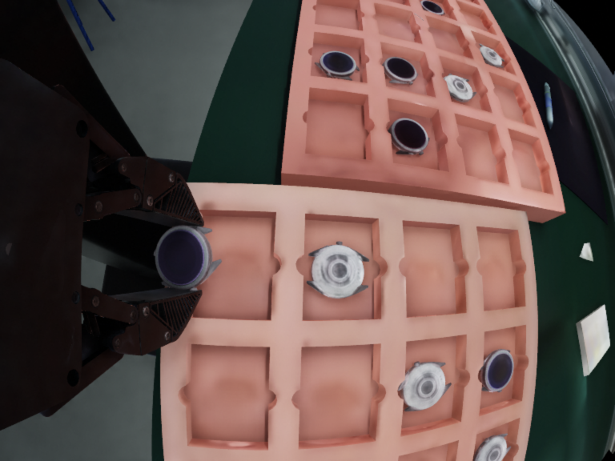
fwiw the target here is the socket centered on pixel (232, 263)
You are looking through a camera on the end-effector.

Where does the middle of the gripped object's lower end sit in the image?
(187, 257)
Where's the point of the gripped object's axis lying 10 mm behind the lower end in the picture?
(179, 257)
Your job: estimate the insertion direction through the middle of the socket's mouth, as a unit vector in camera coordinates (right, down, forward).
[-0.14, 0.26, 0.96]
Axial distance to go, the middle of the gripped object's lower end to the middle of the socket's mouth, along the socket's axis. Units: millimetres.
Can't tell exactly when looking along the axis: roughly 6 to 29 mm. A look from the side would help.
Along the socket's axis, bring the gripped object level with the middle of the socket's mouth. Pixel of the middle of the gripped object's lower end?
(192, 261)
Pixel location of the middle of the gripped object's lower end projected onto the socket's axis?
(229, 259)
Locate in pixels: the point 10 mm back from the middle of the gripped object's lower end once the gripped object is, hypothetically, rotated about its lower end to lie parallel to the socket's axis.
(183, 255)
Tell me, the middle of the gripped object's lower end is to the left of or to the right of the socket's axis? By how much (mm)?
left, 29.4 mm
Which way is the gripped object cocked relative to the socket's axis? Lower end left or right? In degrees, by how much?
right, 14°
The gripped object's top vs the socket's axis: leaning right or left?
left
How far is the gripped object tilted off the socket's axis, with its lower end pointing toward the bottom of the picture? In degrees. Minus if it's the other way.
-9
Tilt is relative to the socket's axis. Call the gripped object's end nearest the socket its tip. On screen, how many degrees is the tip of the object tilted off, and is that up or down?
9°, up
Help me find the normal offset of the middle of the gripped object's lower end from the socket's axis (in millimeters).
29.4 mm
